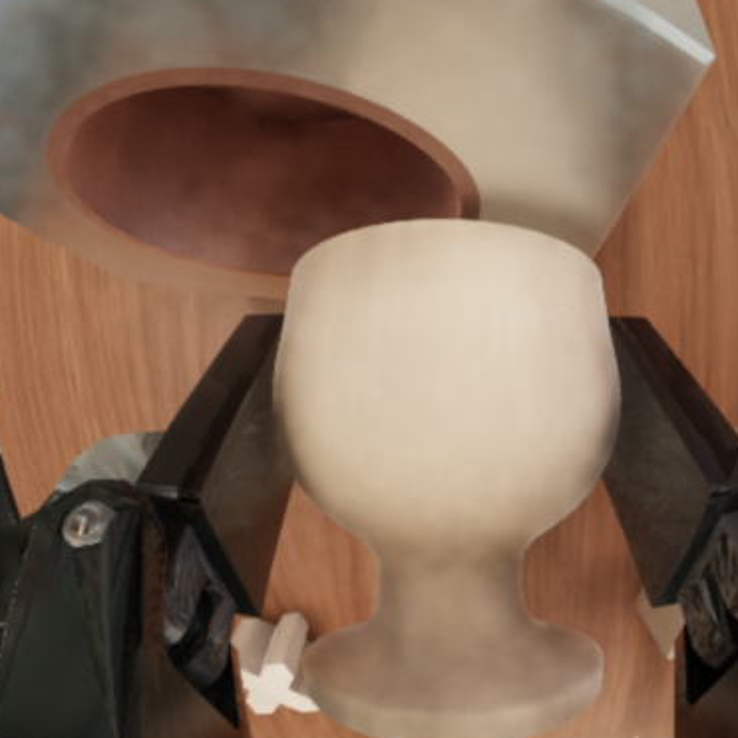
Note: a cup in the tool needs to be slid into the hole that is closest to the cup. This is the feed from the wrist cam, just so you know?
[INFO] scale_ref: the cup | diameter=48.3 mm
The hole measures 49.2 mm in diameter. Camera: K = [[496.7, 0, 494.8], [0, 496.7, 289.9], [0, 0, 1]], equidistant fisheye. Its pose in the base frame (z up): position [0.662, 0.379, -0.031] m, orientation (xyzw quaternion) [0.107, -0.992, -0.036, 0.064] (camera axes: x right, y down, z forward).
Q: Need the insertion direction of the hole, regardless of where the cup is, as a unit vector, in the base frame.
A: [0.18, -0.92, -0.35]

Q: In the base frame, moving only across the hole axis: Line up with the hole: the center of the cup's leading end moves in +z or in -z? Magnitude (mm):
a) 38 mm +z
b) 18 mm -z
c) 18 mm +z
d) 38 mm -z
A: c

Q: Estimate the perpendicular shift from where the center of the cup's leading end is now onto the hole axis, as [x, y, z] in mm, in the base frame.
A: [24.4, -2.0, 18.2]

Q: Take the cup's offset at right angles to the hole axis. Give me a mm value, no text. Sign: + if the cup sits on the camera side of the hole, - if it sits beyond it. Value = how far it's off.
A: -15

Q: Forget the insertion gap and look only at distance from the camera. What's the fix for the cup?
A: Move it toward the camera.

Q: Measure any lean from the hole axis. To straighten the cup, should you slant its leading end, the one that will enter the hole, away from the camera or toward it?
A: toward

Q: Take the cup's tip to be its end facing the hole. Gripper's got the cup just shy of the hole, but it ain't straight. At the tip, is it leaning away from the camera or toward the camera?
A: Away

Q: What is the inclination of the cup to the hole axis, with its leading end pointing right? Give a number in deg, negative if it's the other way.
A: +1.1

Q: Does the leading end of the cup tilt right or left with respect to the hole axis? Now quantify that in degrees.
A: 1.1° right

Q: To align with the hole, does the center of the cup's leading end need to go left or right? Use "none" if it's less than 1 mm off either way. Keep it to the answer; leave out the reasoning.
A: left

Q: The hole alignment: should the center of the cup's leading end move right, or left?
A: left

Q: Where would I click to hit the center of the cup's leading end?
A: (446, 293)

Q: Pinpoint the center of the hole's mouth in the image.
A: (257, 212)

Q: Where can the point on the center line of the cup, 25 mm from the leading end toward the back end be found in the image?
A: (446, 462)

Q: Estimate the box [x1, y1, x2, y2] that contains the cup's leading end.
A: [291, 216, 601, 335]

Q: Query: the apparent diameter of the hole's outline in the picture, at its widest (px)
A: 399

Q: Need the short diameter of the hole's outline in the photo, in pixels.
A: 180

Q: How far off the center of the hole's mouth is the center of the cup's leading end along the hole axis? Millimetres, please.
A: 4 mm

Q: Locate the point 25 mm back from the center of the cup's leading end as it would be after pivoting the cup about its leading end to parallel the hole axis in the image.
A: (446, 461)

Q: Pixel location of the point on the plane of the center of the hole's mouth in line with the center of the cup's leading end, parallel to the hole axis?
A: (446, 265)
